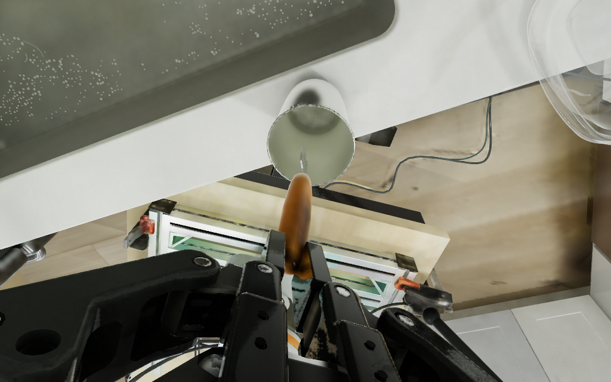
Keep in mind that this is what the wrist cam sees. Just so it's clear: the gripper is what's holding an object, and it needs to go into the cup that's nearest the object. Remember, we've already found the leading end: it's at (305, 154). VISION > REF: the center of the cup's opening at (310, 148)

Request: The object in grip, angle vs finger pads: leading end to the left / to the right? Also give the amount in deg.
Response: 1 degree right

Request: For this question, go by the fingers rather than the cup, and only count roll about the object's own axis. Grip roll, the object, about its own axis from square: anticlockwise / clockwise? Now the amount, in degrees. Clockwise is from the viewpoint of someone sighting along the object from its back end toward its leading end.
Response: 30 degrees anticlockwise

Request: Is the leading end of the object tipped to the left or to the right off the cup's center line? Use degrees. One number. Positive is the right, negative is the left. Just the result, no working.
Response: 1

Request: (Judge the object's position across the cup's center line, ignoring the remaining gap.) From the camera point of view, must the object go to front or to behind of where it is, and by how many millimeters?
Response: To behind, 5.0 mm

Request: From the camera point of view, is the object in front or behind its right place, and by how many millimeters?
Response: In front, 5.0 mm
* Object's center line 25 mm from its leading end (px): (302, 171)
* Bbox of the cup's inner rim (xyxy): [268, 107, 353, 184]
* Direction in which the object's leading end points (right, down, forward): [0.07, -0.51, 0.85]
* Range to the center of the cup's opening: 26.2 cm
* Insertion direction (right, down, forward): [0.05, -0.52, 0.85]
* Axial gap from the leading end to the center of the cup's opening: 22.2 mm
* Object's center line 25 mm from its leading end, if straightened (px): (303, 172)
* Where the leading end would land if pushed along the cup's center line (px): (306, 141)
